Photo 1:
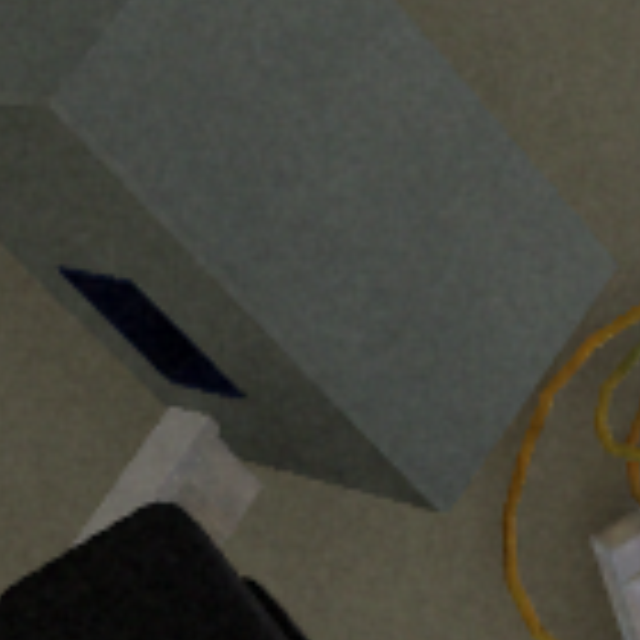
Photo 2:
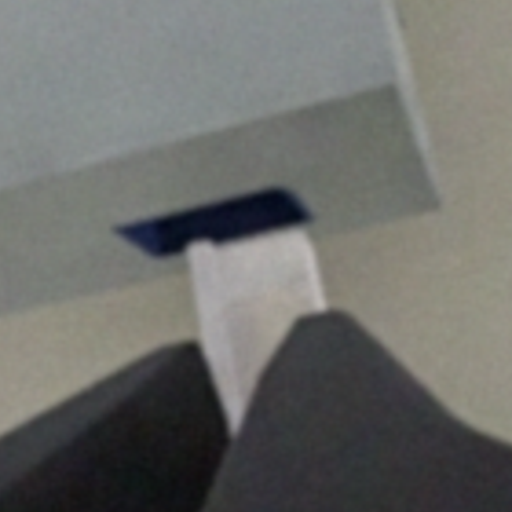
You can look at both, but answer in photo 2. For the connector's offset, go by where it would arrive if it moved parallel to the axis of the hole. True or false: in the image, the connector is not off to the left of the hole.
True

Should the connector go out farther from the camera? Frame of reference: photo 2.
Yes
